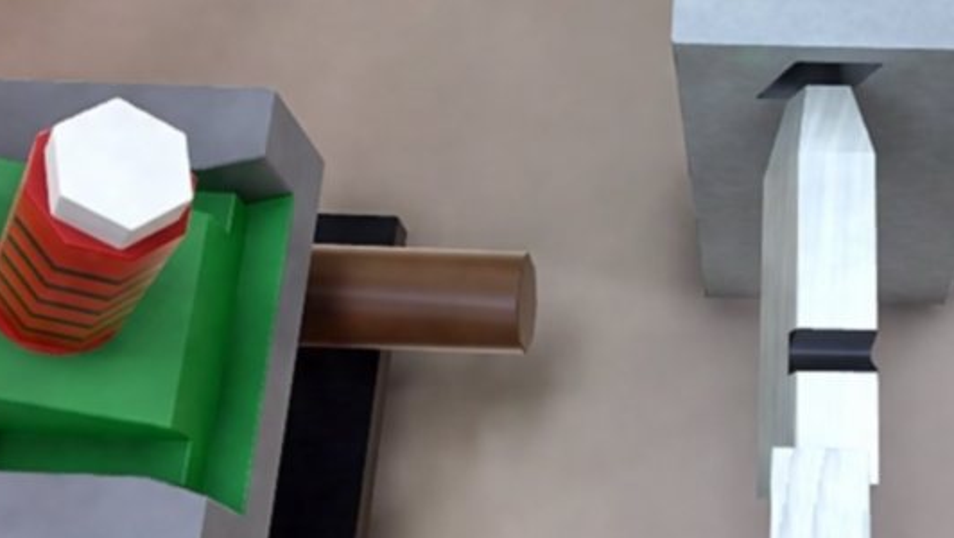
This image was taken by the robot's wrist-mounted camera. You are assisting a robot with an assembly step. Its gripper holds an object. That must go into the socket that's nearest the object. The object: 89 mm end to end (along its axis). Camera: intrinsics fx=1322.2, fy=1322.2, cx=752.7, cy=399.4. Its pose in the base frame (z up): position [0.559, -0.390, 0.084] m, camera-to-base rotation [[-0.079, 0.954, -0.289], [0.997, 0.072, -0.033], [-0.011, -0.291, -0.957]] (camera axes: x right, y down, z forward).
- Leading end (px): (818, 92)
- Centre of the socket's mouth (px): (818, 81)
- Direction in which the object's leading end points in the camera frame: [0.02, -0.94, 0.34]
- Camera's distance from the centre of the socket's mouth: 19.2 cm
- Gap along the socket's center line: 0.9 mm
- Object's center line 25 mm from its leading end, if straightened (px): (815, 255)
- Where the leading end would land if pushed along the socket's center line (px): (818, 86)
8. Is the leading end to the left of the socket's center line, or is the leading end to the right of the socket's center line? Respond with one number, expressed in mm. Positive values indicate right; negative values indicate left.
0.1
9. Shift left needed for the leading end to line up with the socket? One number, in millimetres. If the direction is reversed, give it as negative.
0.1
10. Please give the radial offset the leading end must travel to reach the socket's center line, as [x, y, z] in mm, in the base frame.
[0.0, -0.2, 1.5]
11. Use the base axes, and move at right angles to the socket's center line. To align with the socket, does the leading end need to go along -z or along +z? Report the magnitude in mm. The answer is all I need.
1.5 mm +z
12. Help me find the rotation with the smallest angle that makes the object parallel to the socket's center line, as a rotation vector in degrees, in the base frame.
[0, 3, -1]
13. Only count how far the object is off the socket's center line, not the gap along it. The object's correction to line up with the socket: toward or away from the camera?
Toward
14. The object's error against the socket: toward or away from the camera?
Away
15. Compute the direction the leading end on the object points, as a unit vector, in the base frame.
[-1.00, -0.06, -0.06]
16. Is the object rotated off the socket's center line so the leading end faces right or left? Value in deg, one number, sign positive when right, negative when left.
-1
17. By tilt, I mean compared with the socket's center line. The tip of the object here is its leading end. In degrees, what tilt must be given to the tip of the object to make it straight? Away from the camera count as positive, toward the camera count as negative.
-3°
